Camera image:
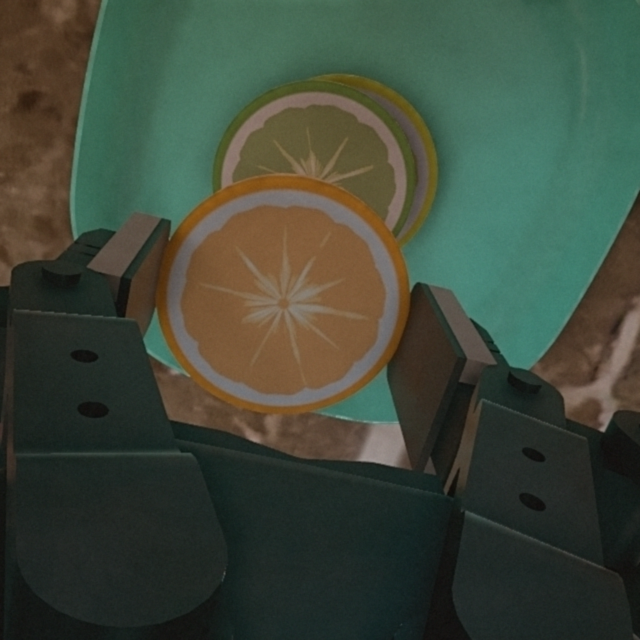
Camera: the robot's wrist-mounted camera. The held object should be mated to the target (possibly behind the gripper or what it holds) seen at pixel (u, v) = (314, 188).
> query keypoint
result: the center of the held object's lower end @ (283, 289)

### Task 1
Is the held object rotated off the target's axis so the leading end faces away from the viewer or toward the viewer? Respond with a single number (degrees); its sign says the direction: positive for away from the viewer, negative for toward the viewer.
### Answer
5
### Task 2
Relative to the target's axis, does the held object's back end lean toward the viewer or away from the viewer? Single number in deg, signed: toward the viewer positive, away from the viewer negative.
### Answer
5
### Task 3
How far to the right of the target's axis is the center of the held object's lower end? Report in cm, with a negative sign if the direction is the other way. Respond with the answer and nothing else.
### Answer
-0.66
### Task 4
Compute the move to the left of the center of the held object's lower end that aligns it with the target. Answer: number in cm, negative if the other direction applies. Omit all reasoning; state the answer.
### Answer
-0.66
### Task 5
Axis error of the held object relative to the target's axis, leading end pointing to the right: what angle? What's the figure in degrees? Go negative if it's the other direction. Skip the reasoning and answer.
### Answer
-1
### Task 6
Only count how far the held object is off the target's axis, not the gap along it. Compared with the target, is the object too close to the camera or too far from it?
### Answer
Too far
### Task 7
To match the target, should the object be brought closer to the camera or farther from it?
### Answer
Closer
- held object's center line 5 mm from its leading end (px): (284, 298)
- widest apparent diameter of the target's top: 205 px
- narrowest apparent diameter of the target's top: 197 px
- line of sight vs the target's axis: 17 degrees
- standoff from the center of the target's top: 3.54 cm
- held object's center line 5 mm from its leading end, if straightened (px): (283, 300)
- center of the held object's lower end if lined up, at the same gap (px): (316, 240)
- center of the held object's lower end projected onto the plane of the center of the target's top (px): (287, 230)
